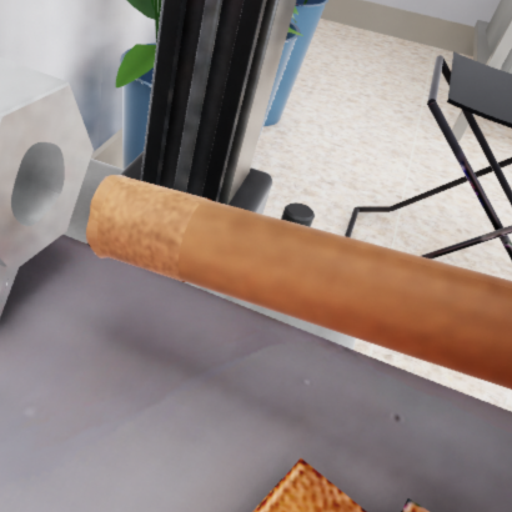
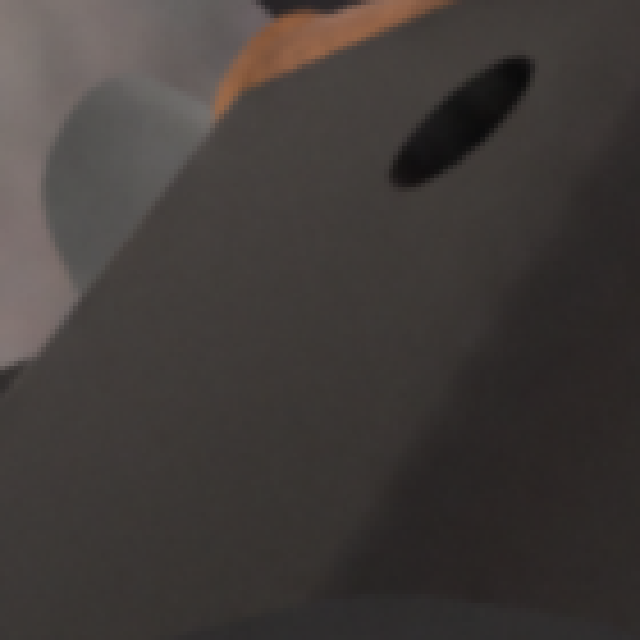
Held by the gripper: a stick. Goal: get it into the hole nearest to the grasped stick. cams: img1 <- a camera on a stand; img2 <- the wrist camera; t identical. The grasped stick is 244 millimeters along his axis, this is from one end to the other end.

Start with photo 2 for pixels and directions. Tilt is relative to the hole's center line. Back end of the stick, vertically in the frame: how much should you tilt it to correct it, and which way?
2.9°, up
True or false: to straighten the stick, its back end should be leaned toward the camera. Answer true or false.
false
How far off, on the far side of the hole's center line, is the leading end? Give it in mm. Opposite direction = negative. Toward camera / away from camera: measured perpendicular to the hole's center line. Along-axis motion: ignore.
0.2
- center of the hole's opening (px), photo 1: x=39, y=183
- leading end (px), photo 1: x=106, y=214
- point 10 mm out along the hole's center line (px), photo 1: x=74, y=198
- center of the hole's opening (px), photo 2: x=162, y=210
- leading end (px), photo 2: x=321, y=152
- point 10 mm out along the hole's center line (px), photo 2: x=241, y=179
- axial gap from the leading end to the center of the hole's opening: 19.1 mm
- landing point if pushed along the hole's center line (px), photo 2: x=166, y=213
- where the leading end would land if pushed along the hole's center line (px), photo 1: x=38, y=184
